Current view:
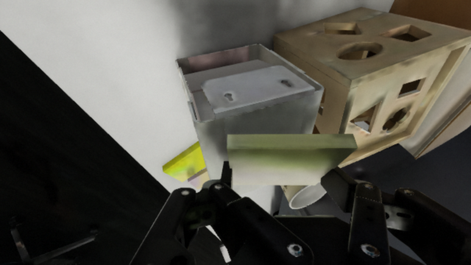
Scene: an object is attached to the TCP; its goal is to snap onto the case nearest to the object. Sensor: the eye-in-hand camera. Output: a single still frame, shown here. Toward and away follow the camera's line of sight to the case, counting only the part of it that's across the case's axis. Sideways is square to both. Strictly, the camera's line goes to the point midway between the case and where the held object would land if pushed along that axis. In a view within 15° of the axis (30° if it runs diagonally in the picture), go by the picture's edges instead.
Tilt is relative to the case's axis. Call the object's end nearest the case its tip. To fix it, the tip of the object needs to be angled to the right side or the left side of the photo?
It needs to be angled to the left side.
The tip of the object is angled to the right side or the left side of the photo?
It is angled to the right side.
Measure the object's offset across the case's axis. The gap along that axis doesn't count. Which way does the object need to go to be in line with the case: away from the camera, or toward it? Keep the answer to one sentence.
It needs to go away from the camera.
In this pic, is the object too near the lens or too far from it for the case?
Too near
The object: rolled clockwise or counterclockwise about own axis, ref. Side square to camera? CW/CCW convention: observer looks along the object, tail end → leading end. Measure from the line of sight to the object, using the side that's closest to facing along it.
Clockwise
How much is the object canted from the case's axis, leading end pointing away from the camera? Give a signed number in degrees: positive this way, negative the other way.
-6
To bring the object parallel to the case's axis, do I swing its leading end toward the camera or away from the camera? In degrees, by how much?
Away, 6°
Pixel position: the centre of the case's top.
(268, 152)
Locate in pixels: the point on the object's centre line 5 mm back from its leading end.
(279, 164)
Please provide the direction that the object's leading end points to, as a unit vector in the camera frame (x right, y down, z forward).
[0.01, -0.85, 0.52]
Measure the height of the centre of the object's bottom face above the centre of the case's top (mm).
26 mm
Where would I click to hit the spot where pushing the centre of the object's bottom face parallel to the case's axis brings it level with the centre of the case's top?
(264, 137)
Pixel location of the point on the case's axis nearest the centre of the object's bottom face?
(281, 173)
